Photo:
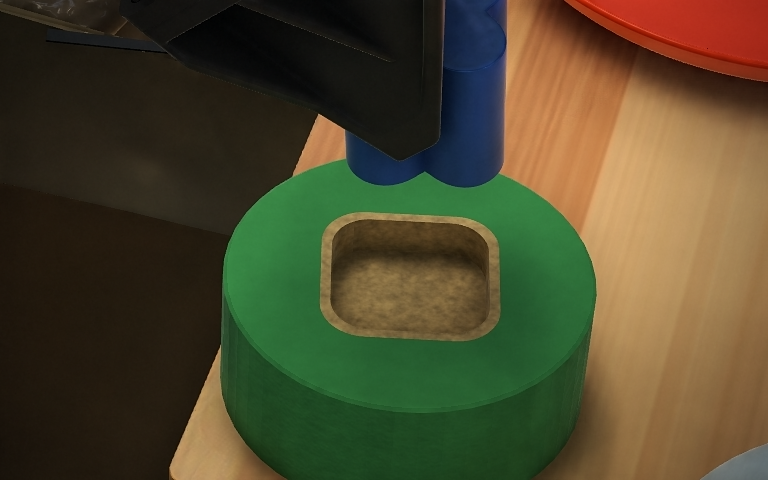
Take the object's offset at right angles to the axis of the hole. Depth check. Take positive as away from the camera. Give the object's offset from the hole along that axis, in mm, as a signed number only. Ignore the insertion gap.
+11

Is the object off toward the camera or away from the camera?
away from the camera

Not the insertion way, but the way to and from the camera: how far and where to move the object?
11 mm closer to the camera

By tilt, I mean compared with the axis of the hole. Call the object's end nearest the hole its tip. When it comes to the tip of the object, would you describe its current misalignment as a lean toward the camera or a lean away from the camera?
Away

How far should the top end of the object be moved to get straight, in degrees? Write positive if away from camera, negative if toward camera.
+8.0°

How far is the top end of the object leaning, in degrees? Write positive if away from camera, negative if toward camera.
-8.0°

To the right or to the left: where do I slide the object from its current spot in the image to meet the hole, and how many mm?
To the left, 1 mm

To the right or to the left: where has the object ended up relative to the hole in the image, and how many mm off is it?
To the right, 1 mm

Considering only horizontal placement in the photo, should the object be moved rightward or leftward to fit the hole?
It should be moved leftward.

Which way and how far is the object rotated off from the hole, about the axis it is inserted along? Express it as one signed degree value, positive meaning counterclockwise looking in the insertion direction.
-1.6°

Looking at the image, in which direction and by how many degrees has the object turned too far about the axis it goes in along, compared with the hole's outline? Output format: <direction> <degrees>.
clockwise 1.6

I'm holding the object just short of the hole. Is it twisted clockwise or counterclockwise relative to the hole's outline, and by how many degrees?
Clockwise, 1.6 degrees.

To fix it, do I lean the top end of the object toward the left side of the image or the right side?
Right side

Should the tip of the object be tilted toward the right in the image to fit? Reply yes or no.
no

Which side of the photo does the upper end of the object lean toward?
The left.
